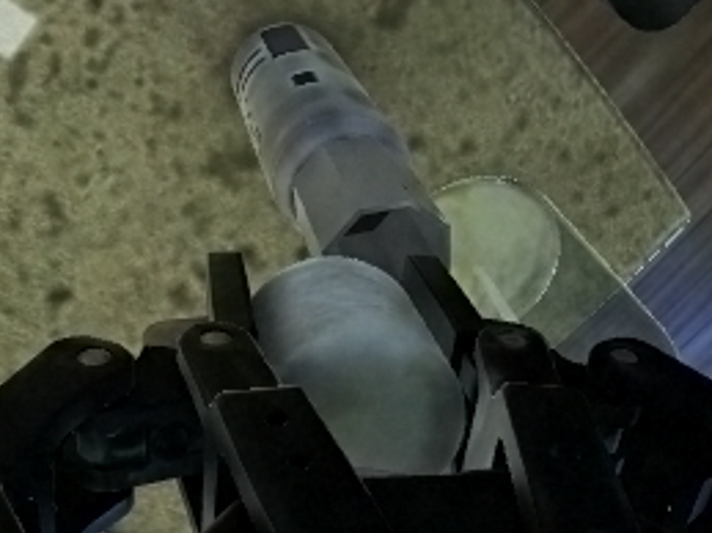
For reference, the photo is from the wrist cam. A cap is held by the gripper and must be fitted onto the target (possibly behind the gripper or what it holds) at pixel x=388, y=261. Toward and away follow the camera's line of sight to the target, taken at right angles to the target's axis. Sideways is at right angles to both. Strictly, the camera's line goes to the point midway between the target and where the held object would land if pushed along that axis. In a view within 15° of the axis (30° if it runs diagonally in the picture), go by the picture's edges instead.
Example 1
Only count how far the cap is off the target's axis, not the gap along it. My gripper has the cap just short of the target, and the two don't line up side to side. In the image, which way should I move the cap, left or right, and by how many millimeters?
Right, 17 mm
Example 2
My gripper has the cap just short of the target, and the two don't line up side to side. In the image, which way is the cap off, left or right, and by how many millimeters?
Left, 17 mm
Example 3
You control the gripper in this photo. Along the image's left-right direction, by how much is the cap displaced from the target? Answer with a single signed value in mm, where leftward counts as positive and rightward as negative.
+17 mm
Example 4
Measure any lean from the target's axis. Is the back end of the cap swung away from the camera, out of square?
No
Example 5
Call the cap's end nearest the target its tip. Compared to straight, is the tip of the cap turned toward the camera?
No
